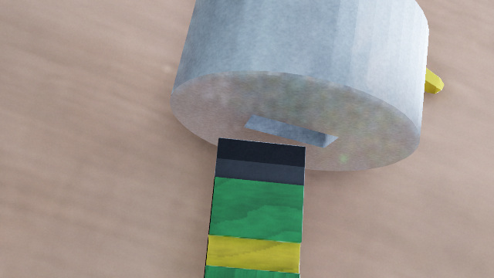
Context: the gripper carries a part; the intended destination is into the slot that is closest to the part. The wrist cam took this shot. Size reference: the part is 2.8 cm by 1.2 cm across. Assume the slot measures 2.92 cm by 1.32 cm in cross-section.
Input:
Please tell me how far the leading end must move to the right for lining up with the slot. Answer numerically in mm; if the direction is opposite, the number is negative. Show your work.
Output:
Leading end at (260, 147), slot at (290, 132)
Gap along the axis ≈ 7.1 mm
Pushed straight in, it lands at (264, 127)
Its miss has a component of 26.2 px to the left
Scale that way ≈ 3.01 px/mm
Offset = 26.2 / 3.01 = 8.7 mm
Answer: 8.7
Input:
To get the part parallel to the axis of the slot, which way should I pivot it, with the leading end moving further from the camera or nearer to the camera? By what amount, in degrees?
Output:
0°
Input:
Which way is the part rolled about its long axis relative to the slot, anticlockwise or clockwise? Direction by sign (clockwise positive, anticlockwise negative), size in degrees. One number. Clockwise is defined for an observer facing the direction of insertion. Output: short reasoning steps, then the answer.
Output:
Across its leading end, its midline runs from (218, 143) to (302, 151)
Matched to the slot, that would run from (218, 141) to (301, 153)
So it's rolled about 8° anticlockwise
Answer: -8
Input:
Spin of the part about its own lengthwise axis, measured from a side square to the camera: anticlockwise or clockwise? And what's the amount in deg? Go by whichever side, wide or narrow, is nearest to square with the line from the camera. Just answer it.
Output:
Clockwise, 5°
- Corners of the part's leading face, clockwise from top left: (218, 137), (306, 146), (299, 157), (217, 148)
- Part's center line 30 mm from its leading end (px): (253, 239)
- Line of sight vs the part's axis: 71°
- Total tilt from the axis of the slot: 6°
